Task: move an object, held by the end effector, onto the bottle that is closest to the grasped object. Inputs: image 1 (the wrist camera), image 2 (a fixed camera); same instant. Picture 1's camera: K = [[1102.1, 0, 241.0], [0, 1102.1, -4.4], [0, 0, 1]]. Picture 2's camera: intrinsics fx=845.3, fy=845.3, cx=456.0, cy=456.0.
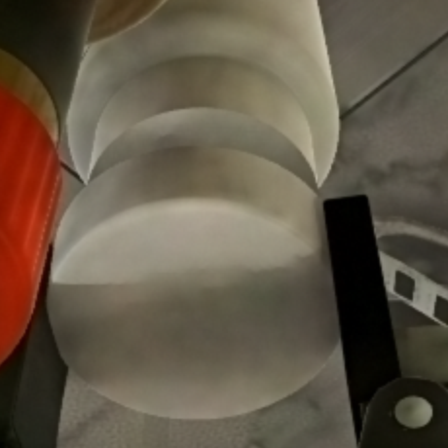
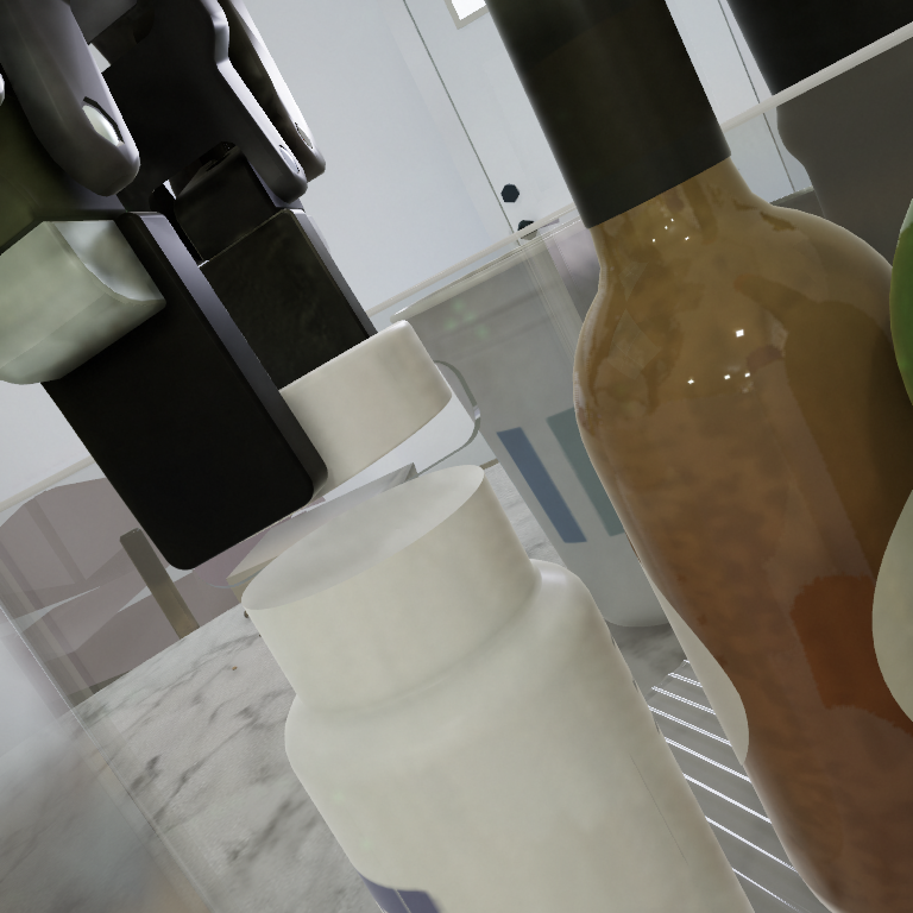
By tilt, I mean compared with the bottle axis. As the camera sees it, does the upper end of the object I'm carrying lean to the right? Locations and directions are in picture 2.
No
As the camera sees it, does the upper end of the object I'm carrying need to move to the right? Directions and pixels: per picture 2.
Yes
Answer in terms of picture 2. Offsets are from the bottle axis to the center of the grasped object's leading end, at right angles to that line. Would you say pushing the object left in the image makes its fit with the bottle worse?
Yes
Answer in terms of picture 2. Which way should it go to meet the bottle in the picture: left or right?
Right
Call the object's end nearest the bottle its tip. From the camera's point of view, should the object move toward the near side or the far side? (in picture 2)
Toward the near side.
